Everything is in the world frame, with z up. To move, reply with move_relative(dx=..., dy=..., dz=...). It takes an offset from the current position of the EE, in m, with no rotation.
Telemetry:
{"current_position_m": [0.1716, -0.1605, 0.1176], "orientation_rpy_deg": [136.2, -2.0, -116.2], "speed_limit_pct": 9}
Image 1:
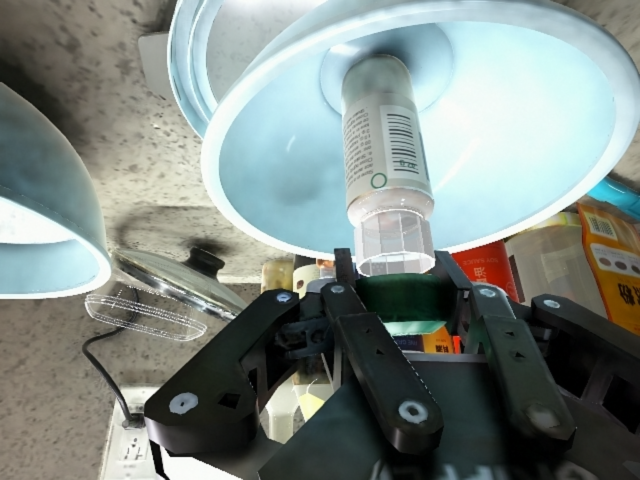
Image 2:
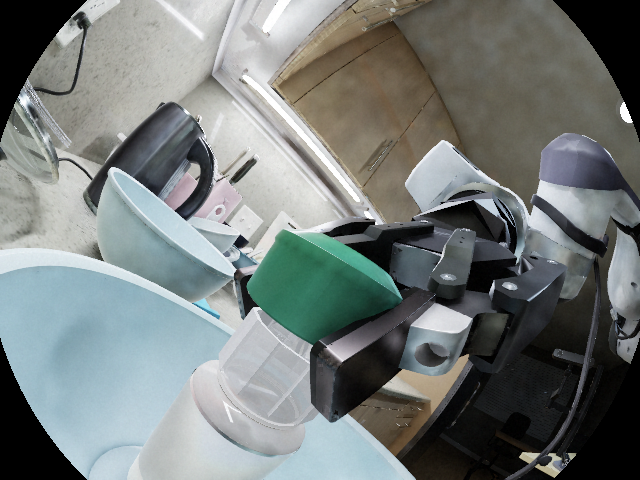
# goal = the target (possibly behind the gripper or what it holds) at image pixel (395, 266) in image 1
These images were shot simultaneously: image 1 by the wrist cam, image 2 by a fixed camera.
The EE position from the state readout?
[0.1716, -0.1605, 0.1176]
